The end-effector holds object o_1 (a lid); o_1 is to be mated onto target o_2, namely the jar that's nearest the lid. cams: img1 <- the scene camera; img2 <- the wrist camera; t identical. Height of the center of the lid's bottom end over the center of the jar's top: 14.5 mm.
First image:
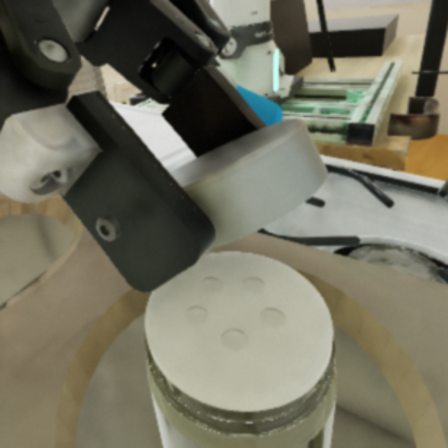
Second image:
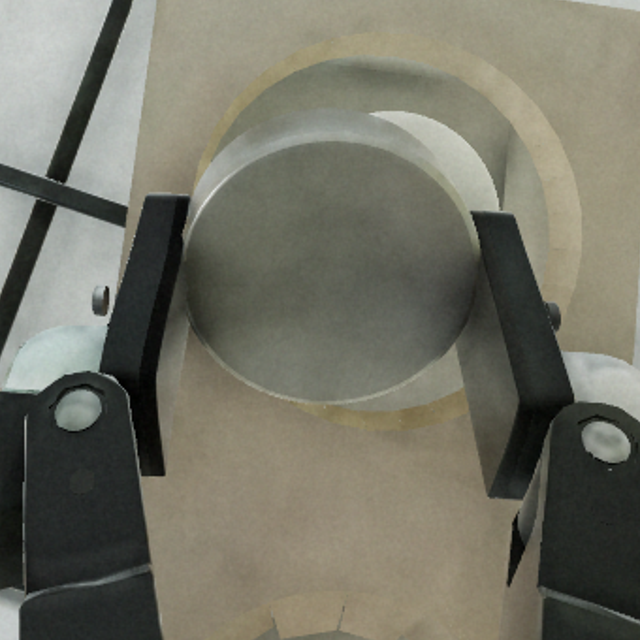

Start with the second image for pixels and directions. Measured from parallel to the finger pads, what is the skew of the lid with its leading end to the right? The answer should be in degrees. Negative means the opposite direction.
-1.2

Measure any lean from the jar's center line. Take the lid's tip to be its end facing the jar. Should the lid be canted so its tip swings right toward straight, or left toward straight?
Left

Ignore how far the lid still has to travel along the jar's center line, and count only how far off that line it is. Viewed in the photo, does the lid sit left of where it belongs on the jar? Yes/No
Yes

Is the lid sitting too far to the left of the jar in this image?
Yes

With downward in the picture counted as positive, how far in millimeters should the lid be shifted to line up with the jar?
-4.8 mm

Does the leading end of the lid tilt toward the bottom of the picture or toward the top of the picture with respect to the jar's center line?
up

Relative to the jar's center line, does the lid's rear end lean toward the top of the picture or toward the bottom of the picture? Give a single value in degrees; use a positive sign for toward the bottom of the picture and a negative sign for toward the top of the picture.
26.9
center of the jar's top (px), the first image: (232, 306)
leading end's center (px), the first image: (234, 208)
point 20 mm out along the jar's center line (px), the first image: (228, 231)
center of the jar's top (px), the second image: (398, 216)
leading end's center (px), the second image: (323, 240)
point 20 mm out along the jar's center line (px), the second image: (433, 208)
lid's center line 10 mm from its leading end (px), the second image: (327, 268)
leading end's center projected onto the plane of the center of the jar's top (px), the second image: (308, 242)
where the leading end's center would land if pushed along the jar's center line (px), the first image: (236, 255)

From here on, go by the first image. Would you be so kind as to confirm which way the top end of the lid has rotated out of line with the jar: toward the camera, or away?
Away
